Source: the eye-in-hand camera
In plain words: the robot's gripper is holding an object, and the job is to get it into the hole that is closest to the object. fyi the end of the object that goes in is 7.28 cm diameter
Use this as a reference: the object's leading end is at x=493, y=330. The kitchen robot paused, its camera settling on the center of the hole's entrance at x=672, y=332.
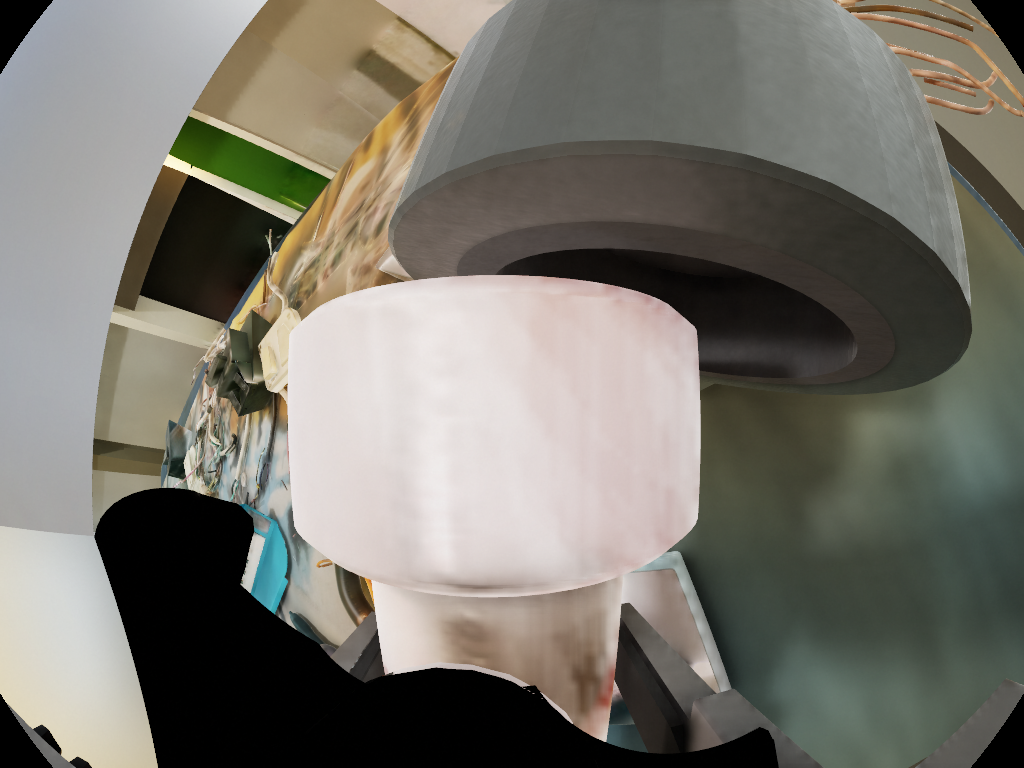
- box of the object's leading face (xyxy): [300, 271, 685, 353]
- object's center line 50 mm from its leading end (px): x=497, y=588
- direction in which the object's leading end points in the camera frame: [-0.01, -1.00, 0.05]
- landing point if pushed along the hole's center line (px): x=503, y=287
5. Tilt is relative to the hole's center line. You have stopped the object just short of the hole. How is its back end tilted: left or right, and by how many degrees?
Right, 14°
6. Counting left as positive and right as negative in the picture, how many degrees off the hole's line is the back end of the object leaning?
-14°
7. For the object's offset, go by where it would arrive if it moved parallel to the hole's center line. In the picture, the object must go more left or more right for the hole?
More right
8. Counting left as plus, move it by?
-34 mm
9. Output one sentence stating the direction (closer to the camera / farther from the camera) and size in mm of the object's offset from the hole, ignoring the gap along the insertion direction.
The object is 6 mm closer to the camera.
